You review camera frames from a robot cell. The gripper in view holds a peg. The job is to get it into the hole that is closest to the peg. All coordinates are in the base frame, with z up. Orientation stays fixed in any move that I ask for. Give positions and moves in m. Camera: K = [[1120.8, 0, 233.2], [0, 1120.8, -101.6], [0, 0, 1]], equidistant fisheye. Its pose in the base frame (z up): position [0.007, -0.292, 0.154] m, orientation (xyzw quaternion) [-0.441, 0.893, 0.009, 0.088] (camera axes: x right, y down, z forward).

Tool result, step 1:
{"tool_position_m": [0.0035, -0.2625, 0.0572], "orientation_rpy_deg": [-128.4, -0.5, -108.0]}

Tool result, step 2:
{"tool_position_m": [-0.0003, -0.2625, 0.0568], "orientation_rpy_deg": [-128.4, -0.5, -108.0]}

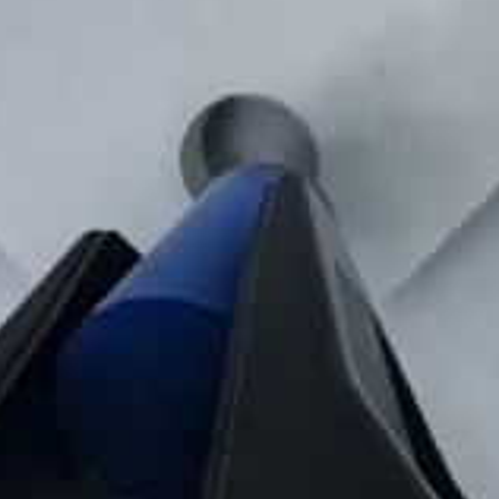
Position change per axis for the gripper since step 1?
[-0.0038, 0.0000, -0.0004]

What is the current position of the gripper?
[-0.0003, -0.2625, 0.0568]

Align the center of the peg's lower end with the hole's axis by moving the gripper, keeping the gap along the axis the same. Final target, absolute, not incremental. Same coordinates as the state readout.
[0.0065, -0.2622, 0.0568]

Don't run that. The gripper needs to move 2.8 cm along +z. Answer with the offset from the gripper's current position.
[0.0000, 0.0000, 0.0280]
